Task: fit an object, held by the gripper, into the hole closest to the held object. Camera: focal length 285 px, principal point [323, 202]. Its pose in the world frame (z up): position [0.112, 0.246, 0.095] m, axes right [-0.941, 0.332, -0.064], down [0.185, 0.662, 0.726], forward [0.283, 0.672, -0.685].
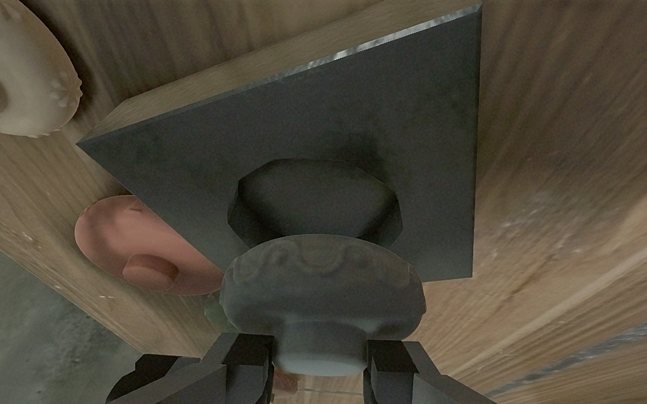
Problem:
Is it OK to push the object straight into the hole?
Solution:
Not yet. Swing the object's rear end 4° to the near side, pivoting on its leading end. Shift the object 5.0 mm left. Then guide it straight in.
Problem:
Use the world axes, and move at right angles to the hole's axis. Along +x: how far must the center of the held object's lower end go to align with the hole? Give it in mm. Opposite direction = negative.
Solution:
4.4
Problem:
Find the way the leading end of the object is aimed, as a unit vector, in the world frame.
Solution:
[-0.01, -0.07, -1.00]
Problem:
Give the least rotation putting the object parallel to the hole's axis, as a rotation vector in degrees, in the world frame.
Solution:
[4, 0, 0]
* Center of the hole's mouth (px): [313, 226]
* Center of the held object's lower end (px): [323, 276]
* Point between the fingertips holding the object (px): [319, 358]
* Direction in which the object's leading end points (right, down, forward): [0.05, -0.77, 0.64]
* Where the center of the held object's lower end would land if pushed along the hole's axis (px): [327, 228]
